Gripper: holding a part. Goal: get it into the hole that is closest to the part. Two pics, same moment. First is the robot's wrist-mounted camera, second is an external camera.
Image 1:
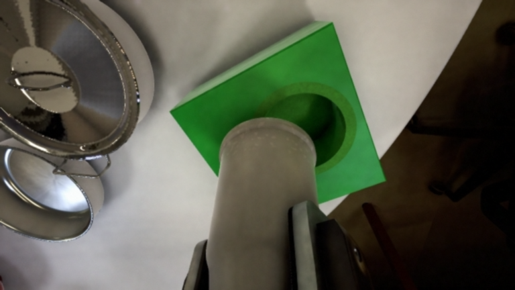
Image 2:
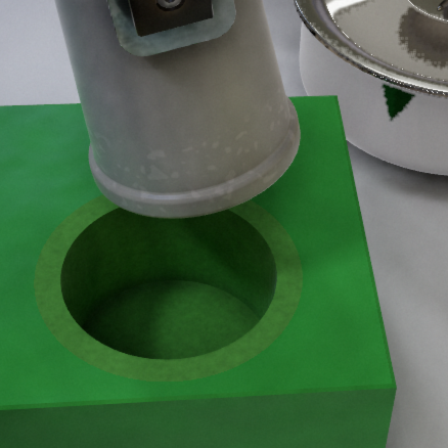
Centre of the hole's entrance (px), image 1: (302, 134)
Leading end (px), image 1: (267, 155)
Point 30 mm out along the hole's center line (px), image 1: (311, 164)
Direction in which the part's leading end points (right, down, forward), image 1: [0.05, -0.66, 0.75]
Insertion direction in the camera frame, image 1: [0.04, -0.48, 0.88]
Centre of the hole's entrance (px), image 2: (169, 273)
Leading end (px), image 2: (196, 151)
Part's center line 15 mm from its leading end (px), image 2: (182, 95)
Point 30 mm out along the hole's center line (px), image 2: (166, 174)
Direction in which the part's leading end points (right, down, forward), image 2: [0.15, 0.75, 0.64]
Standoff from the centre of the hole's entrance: 1.90 cm
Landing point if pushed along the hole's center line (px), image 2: (197, 213)
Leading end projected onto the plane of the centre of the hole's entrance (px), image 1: (267, 137)

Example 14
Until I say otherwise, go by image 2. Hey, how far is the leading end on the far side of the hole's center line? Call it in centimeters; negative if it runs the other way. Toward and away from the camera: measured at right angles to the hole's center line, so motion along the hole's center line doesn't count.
1.82

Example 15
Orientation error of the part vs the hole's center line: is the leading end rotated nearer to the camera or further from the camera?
Nearer

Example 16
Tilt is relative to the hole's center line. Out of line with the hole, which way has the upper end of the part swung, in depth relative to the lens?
Away from the lens

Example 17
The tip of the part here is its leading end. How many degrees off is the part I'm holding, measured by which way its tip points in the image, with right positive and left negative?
11°

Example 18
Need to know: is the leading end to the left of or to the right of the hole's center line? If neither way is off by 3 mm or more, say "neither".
Right

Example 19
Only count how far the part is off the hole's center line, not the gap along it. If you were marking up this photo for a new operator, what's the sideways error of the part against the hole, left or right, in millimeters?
Right, 6.5 mm
